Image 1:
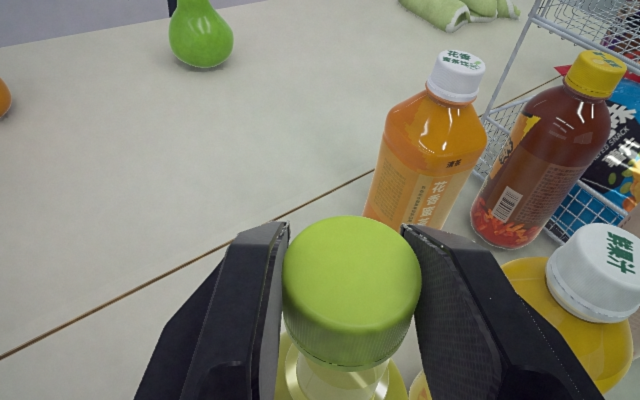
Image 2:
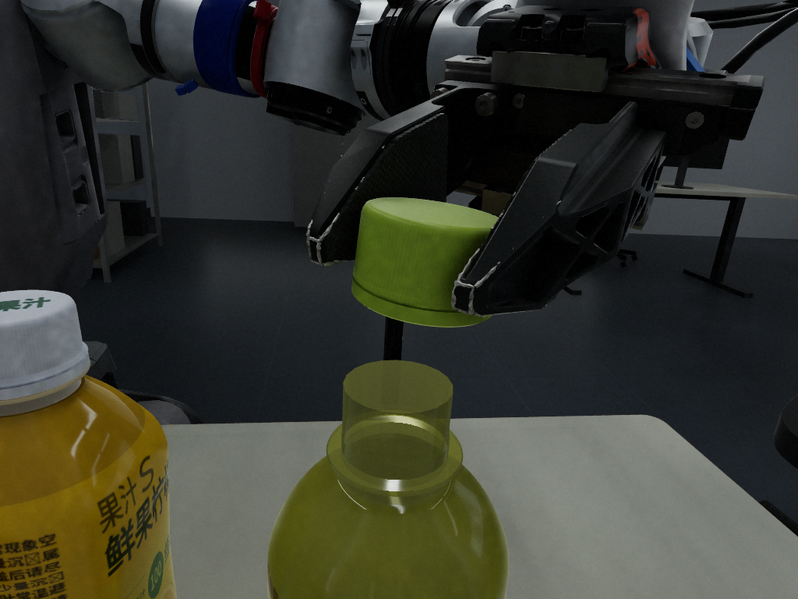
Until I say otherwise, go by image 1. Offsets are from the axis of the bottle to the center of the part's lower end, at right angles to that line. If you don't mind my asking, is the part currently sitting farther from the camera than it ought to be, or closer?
closer

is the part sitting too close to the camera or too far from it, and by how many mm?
too close to the camera, 2.5 mm

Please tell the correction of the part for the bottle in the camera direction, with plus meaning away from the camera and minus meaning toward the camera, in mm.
+2.5 mm

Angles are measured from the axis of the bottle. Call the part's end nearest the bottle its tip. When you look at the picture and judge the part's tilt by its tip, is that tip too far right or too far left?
The tip is too far right.

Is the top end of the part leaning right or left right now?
Left

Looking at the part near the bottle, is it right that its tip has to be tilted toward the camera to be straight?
Yes

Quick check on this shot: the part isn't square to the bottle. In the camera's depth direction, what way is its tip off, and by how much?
Away from the camera, 2.6°

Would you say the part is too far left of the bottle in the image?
Yes

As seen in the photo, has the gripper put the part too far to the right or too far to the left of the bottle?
It has put it too far to the left.

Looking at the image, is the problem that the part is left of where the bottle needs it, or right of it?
It's left of it.
